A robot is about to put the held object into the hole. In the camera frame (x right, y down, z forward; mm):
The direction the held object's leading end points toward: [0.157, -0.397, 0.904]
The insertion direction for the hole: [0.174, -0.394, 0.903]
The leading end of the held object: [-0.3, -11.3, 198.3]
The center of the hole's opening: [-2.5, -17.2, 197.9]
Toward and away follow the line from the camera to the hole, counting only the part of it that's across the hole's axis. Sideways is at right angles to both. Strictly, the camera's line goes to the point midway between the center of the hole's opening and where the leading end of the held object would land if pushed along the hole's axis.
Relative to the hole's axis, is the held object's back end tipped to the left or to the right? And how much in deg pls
1 degree right

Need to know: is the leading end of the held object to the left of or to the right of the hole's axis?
right

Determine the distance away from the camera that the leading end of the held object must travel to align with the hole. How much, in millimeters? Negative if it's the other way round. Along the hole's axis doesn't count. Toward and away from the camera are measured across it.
-4
